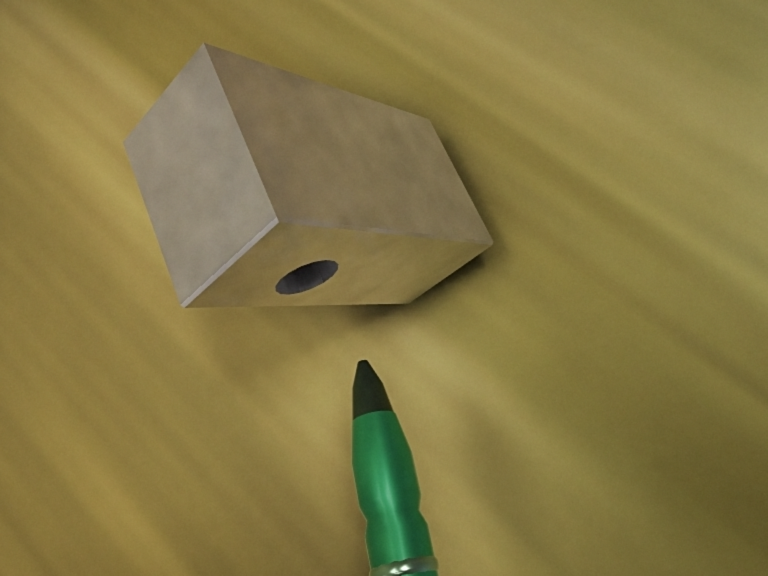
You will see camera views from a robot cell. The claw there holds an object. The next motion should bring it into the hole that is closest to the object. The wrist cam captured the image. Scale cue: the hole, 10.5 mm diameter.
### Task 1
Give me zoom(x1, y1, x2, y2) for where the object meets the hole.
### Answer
zoom(190, 186, 580, 576)
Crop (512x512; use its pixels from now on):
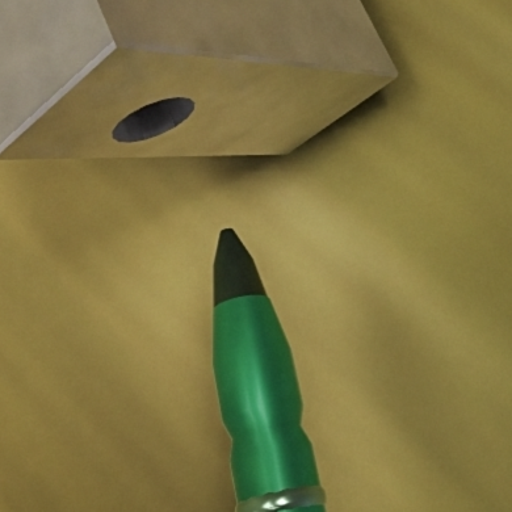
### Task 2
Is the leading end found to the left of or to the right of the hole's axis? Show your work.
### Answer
Leading end at (226, 230), hole at (153, 120)
Gap along the axis ≈ 15.3 mm
Pushed straight in, it lands at (177, 116)
Its miss has a component of 23.1 px right
Scale that way ≈ 8.42 px/mm
Offset = 23.1 / 8.42 = 2.7 mm
So: right
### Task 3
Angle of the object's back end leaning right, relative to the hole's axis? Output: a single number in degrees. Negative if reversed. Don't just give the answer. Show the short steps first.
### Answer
Leading end at (226, 230)
20 mm back along its center line: (261, 404)
If it were straight, that would be at (297, 396)
The difference has a component of 37.1 px left
At about 9.38 px/mm, that's 37.1 / 9.38 = 4.0 mm
Its back end leans asin(4.0 / 20) = 12° that way, so its leading end points right
So: -12
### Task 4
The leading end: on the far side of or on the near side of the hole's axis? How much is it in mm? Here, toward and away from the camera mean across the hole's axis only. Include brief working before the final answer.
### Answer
Leading end at (226, 230), hole at (153, 120)
Gap along the axis ≈ 15.3 mm
Pushed straight in, it lands at (177, 116)
Its miss has a component of 5.7 px to the far side
Scale that way ≈ 3.04 px/mm
Offset = 5.7 / 3.04 = 1.9 mm
So: 1.9 mm to the far side
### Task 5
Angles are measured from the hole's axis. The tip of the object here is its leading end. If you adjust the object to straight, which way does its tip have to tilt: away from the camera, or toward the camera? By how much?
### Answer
Toward the camera, 8 degrees
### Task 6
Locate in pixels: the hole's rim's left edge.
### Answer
(112, 138)
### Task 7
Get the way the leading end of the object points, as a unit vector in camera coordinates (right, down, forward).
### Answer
[-0.20, -0.87, 0.45]
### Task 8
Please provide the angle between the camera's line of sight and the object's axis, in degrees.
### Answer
69
